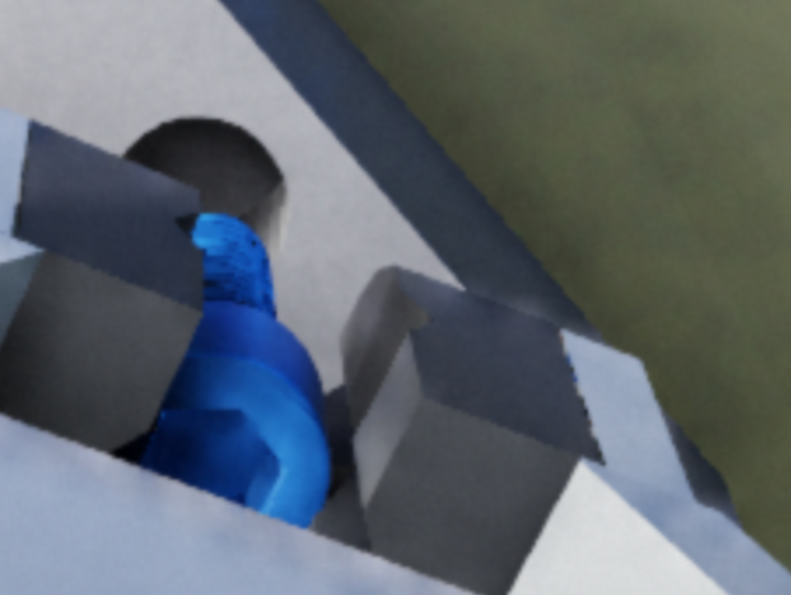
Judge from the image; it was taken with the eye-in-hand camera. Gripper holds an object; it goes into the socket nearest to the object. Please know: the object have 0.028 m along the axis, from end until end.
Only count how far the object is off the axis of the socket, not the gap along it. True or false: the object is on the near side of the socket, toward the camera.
True
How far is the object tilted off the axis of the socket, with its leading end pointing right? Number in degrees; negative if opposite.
-3
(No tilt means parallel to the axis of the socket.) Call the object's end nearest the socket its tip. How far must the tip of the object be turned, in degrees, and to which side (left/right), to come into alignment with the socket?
3 degrees, right
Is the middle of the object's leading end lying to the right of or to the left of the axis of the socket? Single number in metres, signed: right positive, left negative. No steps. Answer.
0.001
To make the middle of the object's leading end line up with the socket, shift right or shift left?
left
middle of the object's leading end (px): (206, 271)
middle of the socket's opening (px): (198, 209)
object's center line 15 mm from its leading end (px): (208, 370)
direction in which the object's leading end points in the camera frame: [-0.04, -0.17, 0.98]
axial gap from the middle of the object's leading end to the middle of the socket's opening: 0.017 m
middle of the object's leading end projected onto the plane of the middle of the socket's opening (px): (218, 182)
